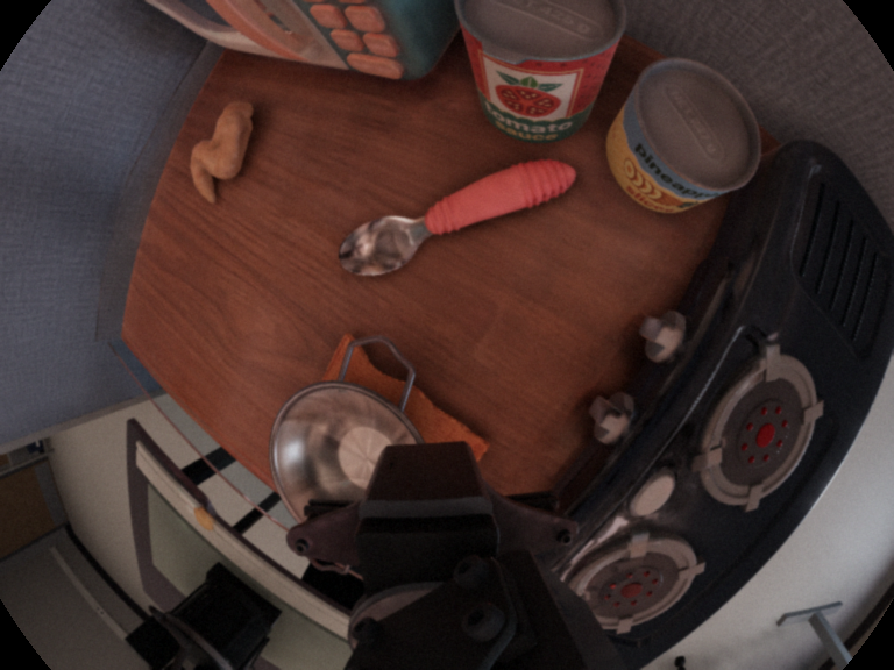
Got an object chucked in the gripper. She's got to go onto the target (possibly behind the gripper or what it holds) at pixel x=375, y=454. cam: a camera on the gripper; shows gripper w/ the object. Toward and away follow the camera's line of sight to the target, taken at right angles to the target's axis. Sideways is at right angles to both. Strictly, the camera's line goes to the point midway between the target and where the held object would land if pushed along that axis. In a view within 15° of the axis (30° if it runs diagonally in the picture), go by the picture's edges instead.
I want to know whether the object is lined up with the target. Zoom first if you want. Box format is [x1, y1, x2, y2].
[200, 240, 590, 630]
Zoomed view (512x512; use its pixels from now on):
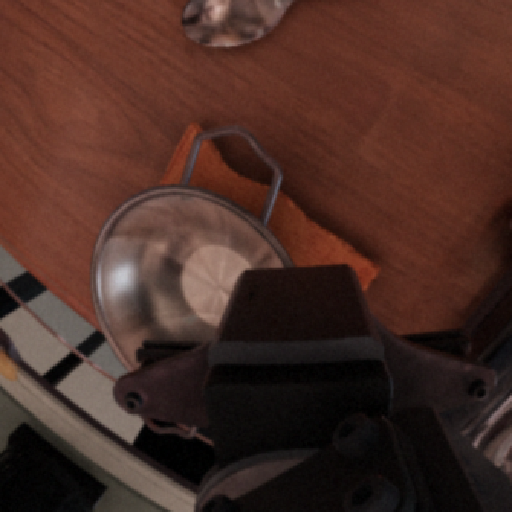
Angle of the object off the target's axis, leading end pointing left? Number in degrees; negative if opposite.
-7
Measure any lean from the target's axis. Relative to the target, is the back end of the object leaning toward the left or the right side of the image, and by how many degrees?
Toward the left side, 7 degrees
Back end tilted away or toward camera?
toward
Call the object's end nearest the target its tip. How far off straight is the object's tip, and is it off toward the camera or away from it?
5°, away from the camera
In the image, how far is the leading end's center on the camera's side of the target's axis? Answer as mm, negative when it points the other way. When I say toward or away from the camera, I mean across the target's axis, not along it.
0
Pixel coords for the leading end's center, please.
(220, 287)
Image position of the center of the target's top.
(230, 281)
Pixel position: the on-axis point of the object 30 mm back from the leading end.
(187, 310)
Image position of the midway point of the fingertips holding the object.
(302, 310)
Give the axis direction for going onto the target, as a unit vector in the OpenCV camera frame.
[0.19, -0.14, 0.97]
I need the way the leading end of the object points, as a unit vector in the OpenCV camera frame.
[0.23, 0.00, 0.97]
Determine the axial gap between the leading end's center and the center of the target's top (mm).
9 mm
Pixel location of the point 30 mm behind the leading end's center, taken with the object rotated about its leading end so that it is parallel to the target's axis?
(191, 320)
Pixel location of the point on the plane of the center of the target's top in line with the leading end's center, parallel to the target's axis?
(227, 278)
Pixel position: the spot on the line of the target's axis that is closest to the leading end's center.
(222, 289)
